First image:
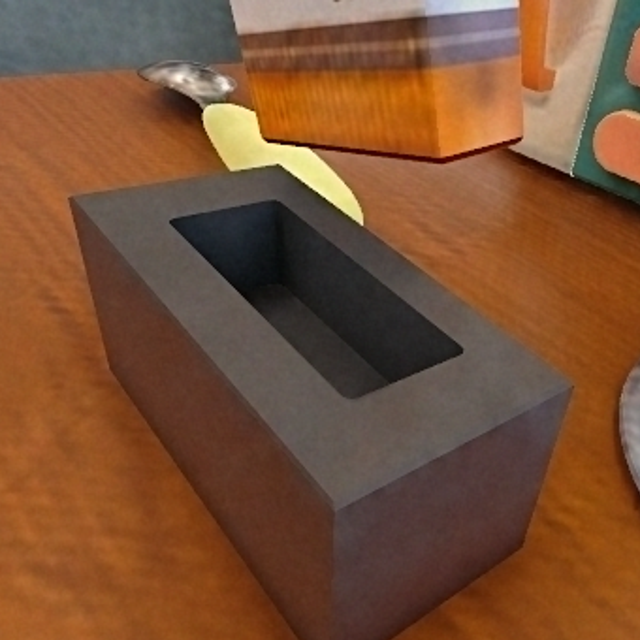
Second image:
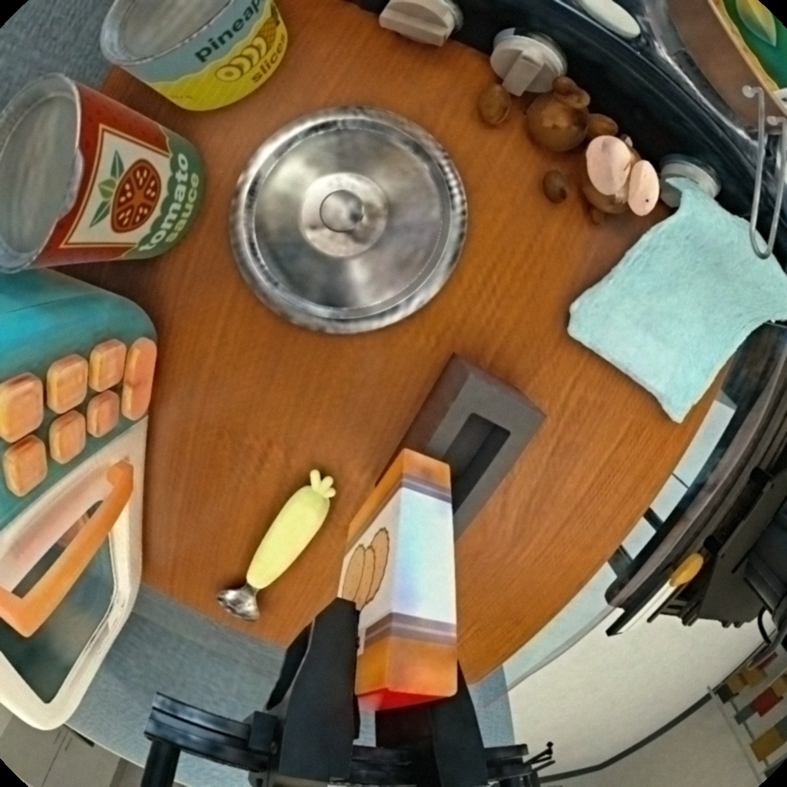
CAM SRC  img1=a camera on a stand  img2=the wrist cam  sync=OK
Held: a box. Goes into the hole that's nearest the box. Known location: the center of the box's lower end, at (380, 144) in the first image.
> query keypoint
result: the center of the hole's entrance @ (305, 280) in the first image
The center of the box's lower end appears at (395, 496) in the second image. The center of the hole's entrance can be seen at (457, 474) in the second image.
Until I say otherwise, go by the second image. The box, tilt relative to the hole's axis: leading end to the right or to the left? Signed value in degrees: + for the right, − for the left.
8
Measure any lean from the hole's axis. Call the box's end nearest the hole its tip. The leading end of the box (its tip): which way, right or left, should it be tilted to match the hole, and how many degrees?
Left, 8°
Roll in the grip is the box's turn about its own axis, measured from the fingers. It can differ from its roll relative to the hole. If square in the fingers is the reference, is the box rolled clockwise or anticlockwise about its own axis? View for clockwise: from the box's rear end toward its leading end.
anticlockwise
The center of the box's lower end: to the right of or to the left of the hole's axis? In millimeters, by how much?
24 mm left
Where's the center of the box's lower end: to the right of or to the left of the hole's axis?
left
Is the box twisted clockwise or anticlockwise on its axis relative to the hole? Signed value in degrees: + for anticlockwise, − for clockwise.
2
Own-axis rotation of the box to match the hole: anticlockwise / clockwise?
clockwise
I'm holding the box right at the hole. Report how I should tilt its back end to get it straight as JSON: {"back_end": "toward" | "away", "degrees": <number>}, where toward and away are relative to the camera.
{"back_end": "toward", "degrees": 15}
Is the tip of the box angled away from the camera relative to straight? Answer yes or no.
no
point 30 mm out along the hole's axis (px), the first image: (303, 55)
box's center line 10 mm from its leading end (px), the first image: (370, 75)
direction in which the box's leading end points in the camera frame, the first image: [0.08, 0.87, 0.48]
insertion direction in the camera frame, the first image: [-0.15, 0.77, 0.62]
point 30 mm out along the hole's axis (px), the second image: (473, 521)
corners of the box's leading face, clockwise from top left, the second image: (404, 444), (450, 462), (388, 534), (349, 522)
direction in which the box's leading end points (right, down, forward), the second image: [0.07, -0.56, 0.82]
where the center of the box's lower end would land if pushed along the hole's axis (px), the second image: (394, 478)
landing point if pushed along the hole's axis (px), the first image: (375, 216)
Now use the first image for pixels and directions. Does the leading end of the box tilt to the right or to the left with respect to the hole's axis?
right
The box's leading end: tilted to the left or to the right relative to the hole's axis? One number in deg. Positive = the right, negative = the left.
12
